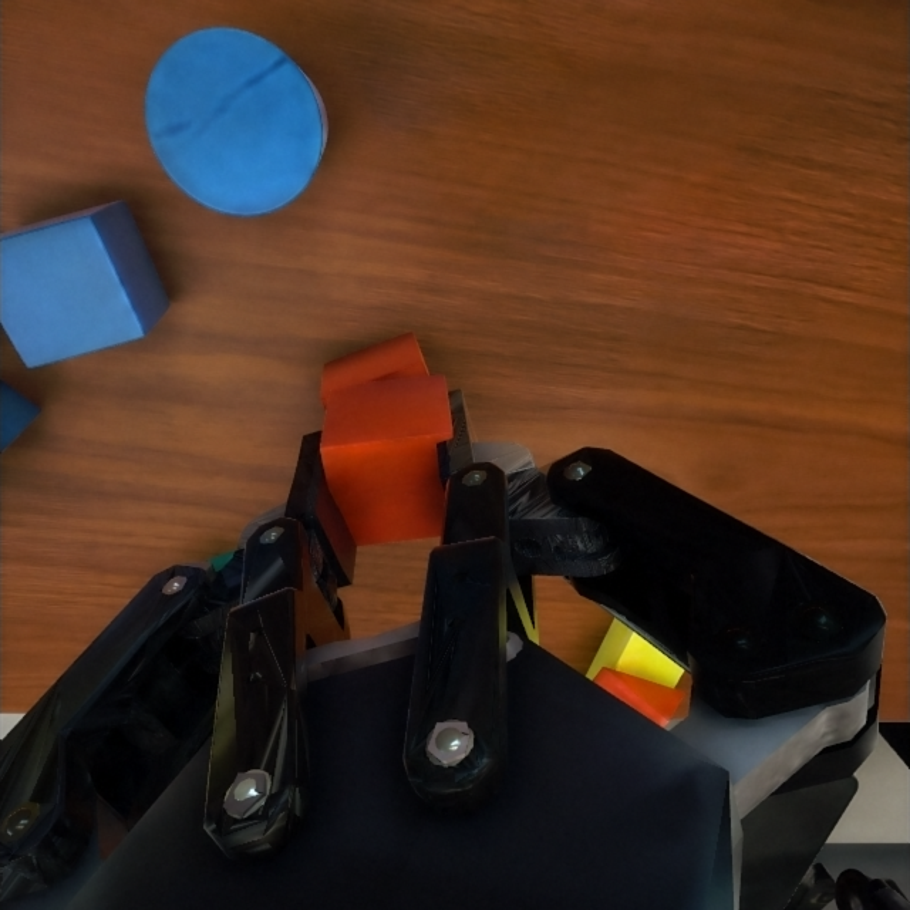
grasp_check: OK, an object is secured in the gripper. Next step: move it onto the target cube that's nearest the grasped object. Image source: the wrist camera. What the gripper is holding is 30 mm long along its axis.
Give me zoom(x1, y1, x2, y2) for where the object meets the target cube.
zoom(230, 320, 510, 600)
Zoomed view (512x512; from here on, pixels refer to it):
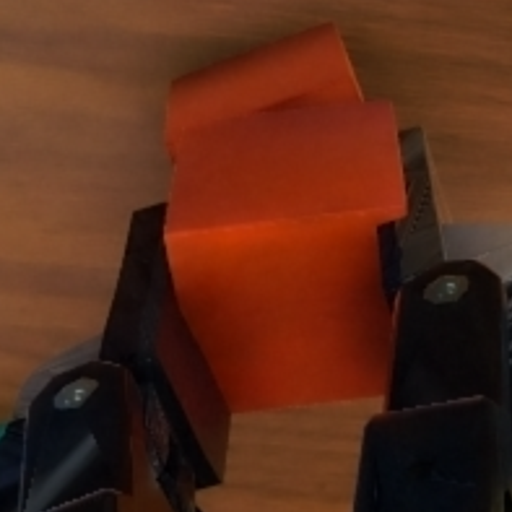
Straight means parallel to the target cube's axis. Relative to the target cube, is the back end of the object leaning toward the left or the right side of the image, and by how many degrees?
Toward the left side, 5 degrees
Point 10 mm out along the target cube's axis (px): (298, 228)
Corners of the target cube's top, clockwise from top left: (160, 144), (353, 73), (417, 248), (238, 313)
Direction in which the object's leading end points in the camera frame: [-0.08, -0.54, 0.84]
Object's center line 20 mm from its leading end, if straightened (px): (312, 260)
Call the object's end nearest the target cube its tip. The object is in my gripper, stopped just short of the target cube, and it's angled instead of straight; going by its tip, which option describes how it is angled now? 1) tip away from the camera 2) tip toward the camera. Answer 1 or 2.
2
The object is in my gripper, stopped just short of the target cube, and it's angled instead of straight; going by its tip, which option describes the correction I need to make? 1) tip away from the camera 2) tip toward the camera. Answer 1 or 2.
1
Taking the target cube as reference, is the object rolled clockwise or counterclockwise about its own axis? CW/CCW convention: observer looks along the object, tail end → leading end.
Clockwise
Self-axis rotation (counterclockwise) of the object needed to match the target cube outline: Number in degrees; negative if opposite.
+12
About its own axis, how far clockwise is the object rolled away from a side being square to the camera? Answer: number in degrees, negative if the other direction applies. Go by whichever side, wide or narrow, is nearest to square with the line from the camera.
-7
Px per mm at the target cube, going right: 6.9
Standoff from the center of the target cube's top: 2.8 mm
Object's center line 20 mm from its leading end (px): (301, 274)
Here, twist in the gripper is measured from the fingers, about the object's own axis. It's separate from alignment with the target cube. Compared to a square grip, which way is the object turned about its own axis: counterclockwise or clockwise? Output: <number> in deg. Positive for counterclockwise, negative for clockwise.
-11
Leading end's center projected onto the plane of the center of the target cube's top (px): (299, 189)
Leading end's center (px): (301, 197)
